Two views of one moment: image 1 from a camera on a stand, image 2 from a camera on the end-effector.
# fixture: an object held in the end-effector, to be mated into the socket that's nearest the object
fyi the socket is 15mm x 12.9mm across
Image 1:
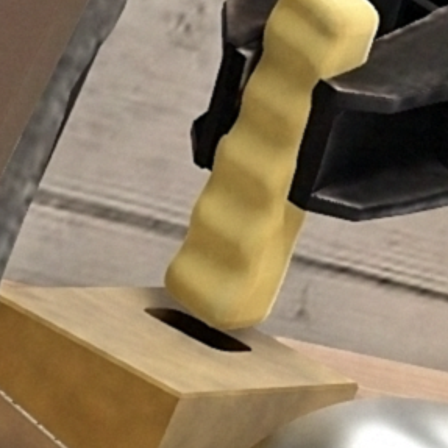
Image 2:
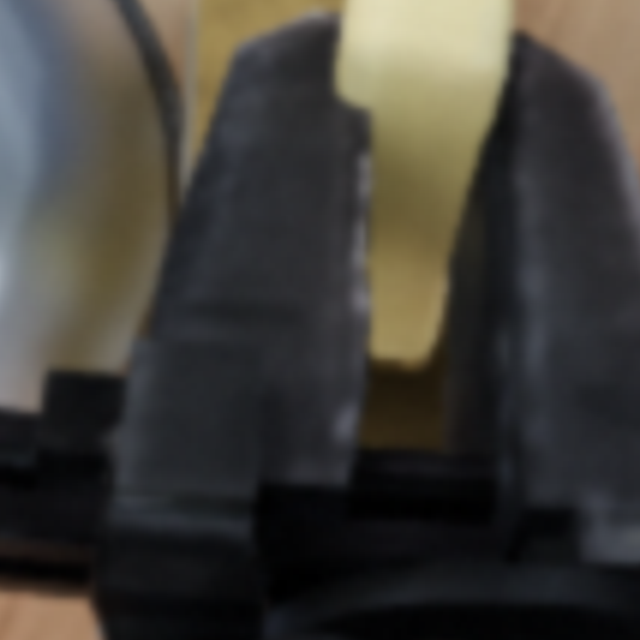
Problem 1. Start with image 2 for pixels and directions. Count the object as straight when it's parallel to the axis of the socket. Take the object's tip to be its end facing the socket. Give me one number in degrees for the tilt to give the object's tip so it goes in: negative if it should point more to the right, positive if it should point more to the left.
+5°

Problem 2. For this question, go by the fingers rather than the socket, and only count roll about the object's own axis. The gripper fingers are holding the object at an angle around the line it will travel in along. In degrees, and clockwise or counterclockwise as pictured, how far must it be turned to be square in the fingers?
6 degrees, counterclockwise

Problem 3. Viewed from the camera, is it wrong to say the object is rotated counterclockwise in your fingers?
Yes

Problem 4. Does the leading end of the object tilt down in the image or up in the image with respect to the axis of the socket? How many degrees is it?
down, 15°

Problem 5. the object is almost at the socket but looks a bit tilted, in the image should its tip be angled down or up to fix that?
its tip should be angled up.

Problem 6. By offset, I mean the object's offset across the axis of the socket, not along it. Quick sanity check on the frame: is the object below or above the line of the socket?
Below

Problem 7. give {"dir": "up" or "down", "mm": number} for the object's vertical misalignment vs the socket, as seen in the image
{"dir": "down", "mm": 0.9}

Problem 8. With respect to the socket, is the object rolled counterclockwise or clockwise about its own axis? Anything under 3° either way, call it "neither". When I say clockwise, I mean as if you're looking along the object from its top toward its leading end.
clockwise
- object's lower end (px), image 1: (211, 309)
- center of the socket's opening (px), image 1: (198, 329)
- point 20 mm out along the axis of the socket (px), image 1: (250, 206)
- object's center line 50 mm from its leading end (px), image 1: (324, 17)
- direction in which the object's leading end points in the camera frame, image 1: [-0.34, 0.85, 0.40]
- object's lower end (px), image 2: (371, 313)
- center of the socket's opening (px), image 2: (368, 312)
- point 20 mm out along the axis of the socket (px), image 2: (406, 270)
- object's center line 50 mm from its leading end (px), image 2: (428, 31)
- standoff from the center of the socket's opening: 3.5 mm
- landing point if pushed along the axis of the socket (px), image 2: (365, 320)
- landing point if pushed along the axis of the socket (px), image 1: (202, 330)
